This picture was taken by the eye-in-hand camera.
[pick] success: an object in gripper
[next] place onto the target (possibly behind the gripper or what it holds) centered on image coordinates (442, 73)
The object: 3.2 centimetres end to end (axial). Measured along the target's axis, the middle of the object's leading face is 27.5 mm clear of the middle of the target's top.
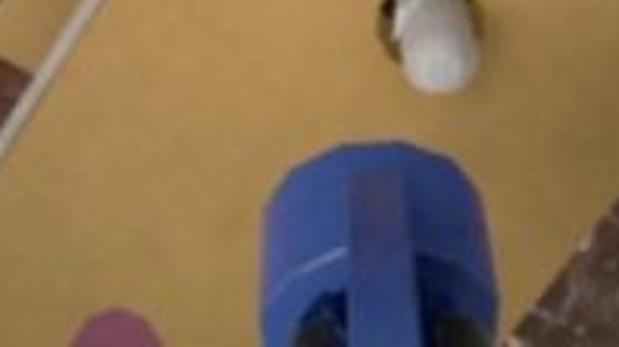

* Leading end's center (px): (373, 217)
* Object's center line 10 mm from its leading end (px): (378, 307)
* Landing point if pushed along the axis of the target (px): (365, 71)

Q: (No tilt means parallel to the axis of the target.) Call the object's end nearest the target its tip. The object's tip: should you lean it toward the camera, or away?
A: away

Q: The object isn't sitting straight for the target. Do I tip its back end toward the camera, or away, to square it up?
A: Toward

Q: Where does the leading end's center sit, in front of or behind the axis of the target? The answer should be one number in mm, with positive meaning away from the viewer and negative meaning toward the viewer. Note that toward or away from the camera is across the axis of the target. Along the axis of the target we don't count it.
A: -2
